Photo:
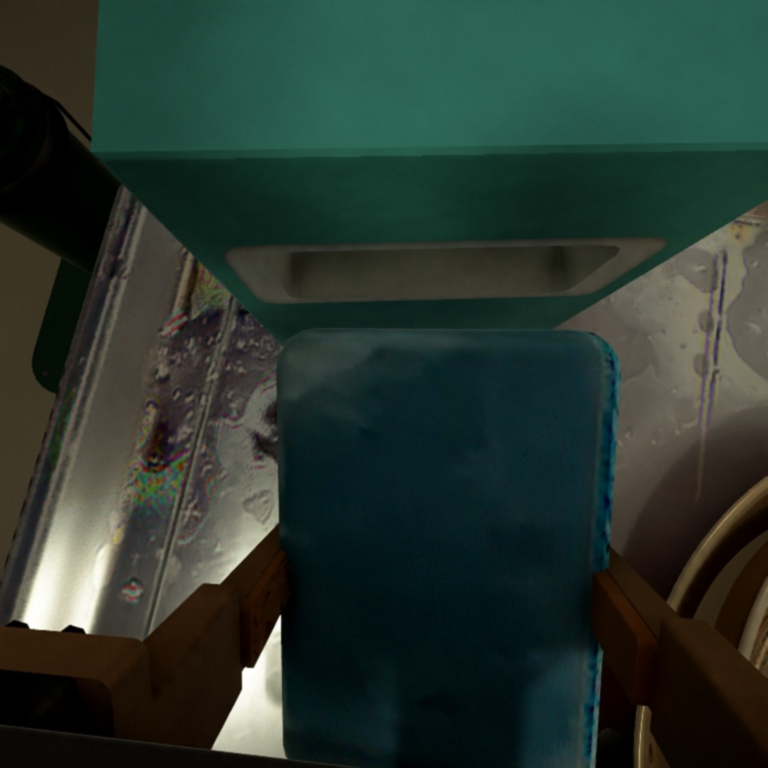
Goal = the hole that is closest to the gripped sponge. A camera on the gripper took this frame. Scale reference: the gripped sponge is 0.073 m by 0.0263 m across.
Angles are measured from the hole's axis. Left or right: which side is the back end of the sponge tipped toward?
Left
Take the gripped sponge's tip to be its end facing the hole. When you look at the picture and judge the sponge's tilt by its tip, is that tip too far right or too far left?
The tip is too far right.
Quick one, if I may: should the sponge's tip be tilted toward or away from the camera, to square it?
Away
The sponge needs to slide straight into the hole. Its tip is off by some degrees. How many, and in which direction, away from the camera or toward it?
12.6 degrees, toward the camera.
